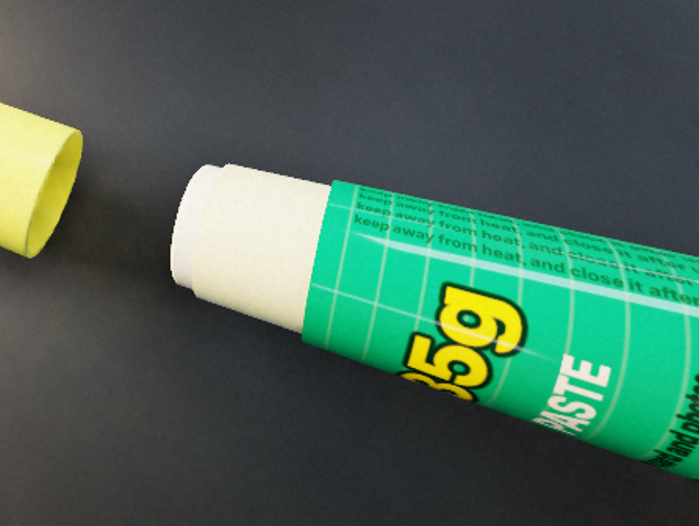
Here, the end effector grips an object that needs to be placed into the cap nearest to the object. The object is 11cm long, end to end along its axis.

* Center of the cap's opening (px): (56,193)
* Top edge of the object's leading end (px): (207,165)
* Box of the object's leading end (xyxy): [169, 164, 212, 283]
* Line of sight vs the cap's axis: 78°
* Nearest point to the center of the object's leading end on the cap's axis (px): (185,242)
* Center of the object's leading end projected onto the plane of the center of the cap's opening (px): (57,173)
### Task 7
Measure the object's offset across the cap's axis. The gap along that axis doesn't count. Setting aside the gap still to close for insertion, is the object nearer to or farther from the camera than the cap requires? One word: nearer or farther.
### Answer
nearer
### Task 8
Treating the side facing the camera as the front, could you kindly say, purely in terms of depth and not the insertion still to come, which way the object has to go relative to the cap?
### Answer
Toward the back
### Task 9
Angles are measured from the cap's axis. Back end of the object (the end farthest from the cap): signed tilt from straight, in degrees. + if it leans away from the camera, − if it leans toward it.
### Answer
-19°
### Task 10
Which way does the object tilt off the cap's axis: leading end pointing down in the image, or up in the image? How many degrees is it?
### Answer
4° down
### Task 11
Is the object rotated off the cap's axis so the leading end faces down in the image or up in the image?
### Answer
Down
